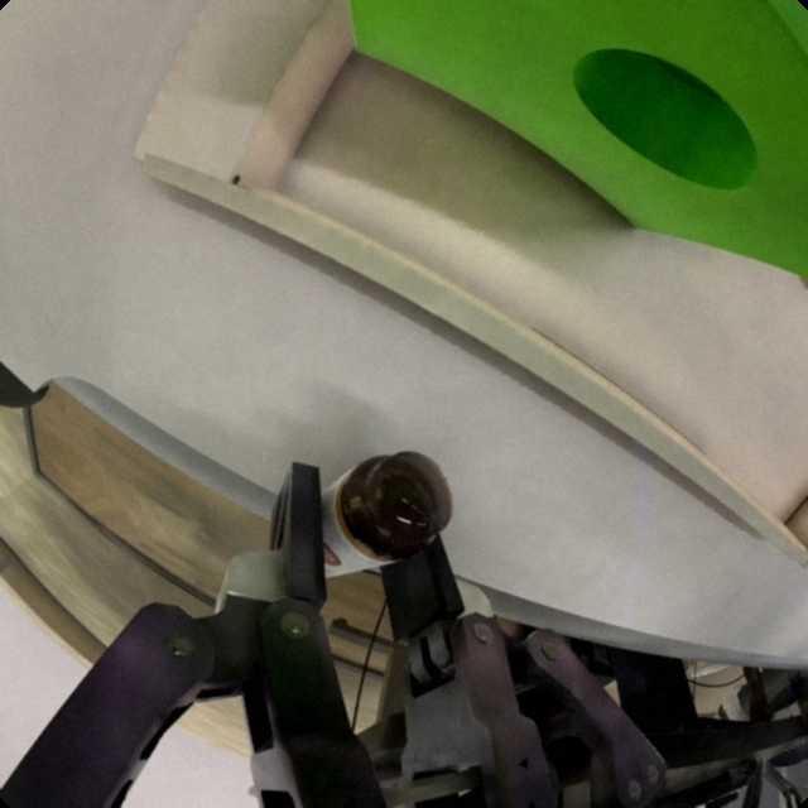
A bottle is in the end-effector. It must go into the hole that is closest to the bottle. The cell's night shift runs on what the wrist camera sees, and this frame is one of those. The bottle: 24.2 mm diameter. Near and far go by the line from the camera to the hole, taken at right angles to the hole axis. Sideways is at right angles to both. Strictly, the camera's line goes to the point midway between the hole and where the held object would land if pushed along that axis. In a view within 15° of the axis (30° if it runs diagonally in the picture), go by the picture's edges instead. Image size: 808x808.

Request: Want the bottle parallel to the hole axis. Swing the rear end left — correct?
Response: no

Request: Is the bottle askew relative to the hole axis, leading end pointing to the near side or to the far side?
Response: near side

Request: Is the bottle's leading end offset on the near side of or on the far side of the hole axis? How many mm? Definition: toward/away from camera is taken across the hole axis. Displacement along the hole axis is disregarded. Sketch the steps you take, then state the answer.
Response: Leading end at (417, 493), hole at (663, 123)
Gap along the axis ≈ 76.3 mm
Pushed straight in, it lands at (640, 144)
Its miss has a component of 29.5 px to the far side
Scale that way ≈ 2.78 px/mm
Offset = 29.5 / 2.78 = 10.6 mm
Answer: far side, 10.6 mm

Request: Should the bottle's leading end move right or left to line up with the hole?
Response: right
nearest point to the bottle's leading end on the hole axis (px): (404, 525)
